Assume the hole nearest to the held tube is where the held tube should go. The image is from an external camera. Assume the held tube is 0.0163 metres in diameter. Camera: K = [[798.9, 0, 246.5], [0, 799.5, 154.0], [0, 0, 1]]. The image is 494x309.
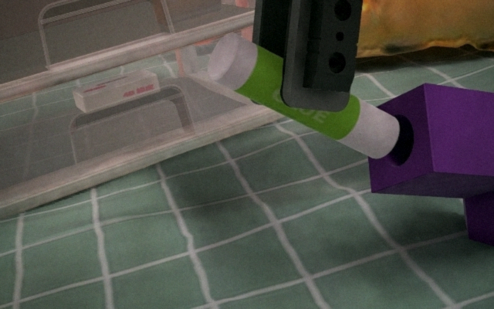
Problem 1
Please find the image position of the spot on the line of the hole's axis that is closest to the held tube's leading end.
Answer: (389, 139)

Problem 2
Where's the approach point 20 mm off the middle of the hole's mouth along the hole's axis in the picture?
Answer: (350, 135)

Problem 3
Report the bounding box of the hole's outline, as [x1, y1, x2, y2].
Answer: [380, 114, 413, 166]

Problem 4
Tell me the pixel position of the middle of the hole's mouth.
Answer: (396, 140)

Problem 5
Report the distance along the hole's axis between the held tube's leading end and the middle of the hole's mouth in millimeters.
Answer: 3 mm

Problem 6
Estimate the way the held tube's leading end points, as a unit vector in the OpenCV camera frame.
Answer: [0.81, 0.36, 0.46]

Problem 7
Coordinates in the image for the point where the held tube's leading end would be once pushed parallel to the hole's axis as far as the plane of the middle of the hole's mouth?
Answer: (391, 138)

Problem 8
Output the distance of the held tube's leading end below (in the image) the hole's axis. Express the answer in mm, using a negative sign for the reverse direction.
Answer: 0

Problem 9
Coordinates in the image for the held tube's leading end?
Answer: (384, 137)

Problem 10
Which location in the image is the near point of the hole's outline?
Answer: (413, 142)

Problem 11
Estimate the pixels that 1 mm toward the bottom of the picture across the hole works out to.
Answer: 2.9

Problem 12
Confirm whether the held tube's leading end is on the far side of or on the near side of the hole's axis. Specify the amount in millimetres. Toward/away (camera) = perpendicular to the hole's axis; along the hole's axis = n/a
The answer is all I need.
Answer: far side, 3 mm

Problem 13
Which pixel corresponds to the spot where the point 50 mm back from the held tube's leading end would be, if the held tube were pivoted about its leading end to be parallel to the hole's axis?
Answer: (260, 125)

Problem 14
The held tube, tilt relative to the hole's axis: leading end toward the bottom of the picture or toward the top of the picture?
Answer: down

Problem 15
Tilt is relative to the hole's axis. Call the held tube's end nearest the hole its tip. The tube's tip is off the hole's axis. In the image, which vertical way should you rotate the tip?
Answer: Up
